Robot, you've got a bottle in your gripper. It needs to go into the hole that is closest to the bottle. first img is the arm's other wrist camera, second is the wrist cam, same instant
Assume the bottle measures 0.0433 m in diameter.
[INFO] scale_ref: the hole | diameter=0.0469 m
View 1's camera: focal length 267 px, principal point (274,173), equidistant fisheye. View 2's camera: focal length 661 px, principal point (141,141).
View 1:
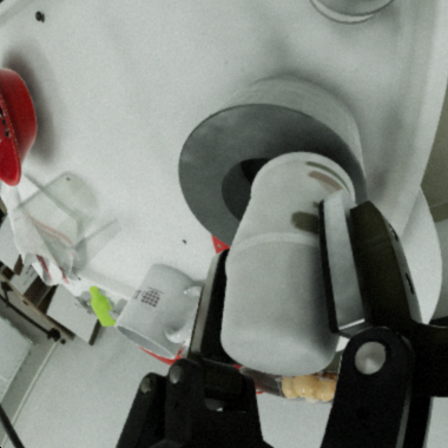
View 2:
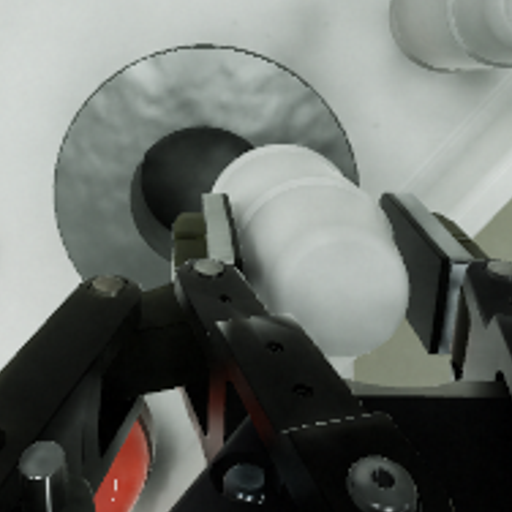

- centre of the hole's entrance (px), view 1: (266,199)
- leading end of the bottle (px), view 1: (302,198)
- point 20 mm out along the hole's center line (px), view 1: (255,227)
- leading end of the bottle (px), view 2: (279,216)
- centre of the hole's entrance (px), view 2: (202,199)
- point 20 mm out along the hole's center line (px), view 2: (201,215)
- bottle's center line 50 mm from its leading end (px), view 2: (319,266)
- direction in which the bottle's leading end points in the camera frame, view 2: [0.03, -0.11, 0.99]
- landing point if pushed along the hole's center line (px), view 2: (275,205)
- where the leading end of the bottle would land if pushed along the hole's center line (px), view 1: (306,182)
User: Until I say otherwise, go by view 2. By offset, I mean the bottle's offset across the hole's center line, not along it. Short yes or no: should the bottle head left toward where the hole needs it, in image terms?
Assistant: Yes
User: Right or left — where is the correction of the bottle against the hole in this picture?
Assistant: Left
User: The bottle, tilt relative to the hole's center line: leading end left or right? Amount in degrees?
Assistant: left, 4.6 deg
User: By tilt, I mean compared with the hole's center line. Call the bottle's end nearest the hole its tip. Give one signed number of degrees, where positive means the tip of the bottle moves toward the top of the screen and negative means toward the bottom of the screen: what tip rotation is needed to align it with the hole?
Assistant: 2.2
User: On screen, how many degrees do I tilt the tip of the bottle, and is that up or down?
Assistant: 2.2°, up
